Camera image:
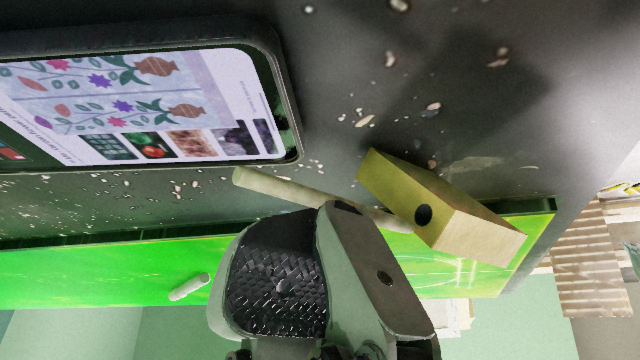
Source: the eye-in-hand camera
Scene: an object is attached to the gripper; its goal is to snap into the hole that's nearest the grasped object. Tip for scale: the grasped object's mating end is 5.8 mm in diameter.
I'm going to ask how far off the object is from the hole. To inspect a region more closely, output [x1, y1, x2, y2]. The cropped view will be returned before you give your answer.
[350, 180, 450, 280]
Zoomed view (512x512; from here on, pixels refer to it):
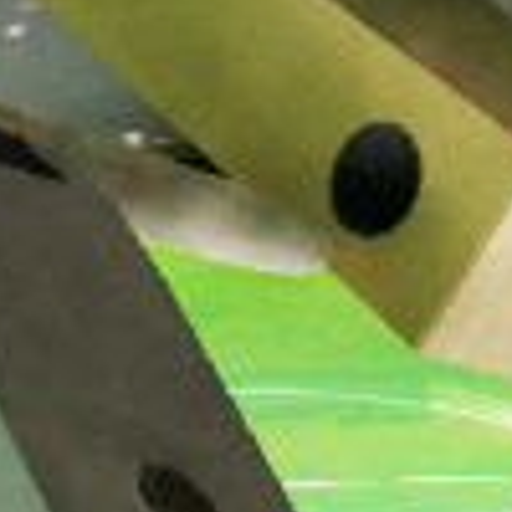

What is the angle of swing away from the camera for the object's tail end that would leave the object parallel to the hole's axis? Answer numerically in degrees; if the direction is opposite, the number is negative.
0

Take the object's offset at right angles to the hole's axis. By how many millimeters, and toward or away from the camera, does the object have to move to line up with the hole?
1.5 mm toward the camera.

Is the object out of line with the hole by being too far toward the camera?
No

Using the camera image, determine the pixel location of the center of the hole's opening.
(375, 179)

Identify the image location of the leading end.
(321, 250)

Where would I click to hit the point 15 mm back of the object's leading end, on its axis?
(171, 204)

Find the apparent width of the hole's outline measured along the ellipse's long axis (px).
112 px

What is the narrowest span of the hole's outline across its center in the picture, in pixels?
83 px

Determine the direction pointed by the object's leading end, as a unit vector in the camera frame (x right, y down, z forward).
[0.81, 0.28, 0.52]

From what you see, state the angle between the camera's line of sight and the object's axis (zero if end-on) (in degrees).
44 deg

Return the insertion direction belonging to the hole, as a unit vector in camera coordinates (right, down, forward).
[0.81, 0.27, 0.52]

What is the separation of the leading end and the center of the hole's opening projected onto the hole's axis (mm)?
1.6 mm

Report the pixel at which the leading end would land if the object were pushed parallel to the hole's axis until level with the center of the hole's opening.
(335, 255)
